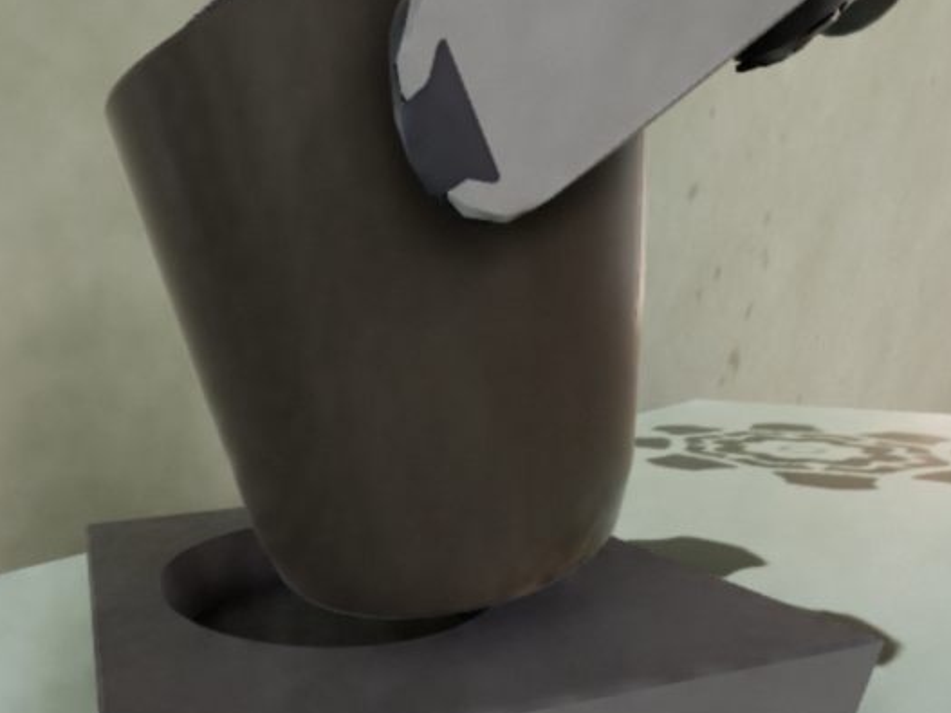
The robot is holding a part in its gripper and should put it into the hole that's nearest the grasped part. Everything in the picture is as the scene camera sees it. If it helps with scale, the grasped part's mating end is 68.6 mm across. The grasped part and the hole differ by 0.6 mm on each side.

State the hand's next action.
Swing the part's tail end 13° to the right and 9° further from the camera, pivoting on its leading end. Shift the part 22 mm to the left. Then guide it straight in.
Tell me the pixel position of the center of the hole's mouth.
[324, 569]
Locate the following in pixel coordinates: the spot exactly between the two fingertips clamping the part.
[228, 244]
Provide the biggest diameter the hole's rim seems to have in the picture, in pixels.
342
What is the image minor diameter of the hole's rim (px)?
126
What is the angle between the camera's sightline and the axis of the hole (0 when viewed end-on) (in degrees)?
69
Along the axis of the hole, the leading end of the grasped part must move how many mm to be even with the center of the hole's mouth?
9 mm
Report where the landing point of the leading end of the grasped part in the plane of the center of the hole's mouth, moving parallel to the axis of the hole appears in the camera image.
[431, 573]
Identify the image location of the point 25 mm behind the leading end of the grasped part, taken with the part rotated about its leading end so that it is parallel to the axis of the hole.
[444, 399]
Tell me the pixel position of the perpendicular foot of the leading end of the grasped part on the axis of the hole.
[324, 527]
